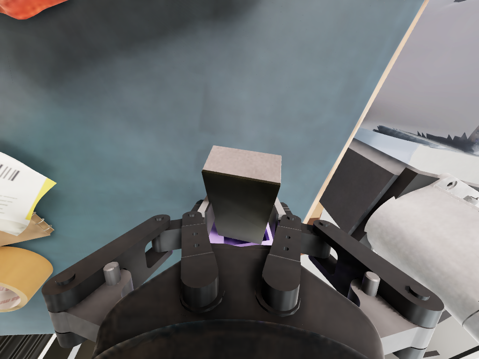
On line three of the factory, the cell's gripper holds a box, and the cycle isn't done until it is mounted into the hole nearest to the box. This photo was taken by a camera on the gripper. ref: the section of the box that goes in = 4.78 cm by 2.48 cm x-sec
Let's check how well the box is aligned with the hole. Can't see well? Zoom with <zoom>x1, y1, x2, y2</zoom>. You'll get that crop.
<zoom>170, 140, 310, 280</zoom>
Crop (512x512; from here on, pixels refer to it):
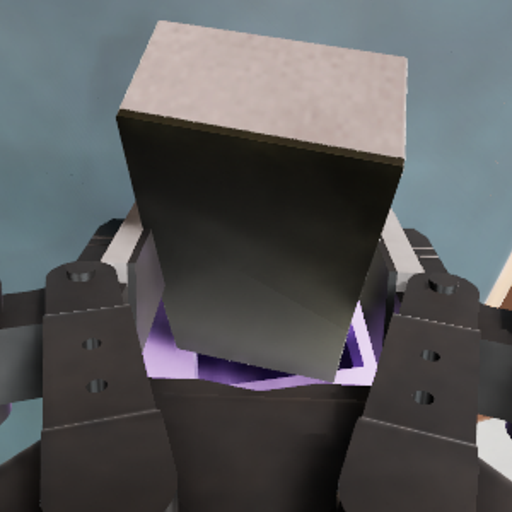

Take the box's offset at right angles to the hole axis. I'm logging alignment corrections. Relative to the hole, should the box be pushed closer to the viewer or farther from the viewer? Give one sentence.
It should be pushed closer to the viewer.

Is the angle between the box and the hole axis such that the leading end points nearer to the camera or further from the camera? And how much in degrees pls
0 degrees

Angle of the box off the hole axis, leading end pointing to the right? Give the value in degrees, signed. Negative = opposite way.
-1

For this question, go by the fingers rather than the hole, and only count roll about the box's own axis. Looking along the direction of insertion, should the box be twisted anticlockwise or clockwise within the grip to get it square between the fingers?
anticlockwise

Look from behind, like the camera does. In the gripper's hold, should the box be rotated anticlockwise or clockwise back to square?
It should be rotated anticlockwise by 10 degrees.

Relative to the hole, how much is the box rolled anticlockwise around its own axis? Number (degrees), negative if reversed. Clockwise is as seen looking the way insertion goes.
-20

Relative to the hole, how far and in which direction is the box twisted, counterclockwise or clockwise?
It's twisted 20° clockwise.
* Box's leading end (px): (262, 326)
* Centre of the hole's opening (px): (274, 333)
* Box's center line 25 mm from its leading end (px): (264, 292)
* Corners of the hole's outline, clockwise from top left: (189, 302), (345, 282), (364, 366), (195, 389)
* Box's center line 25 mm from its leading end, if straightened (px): (262, 292)
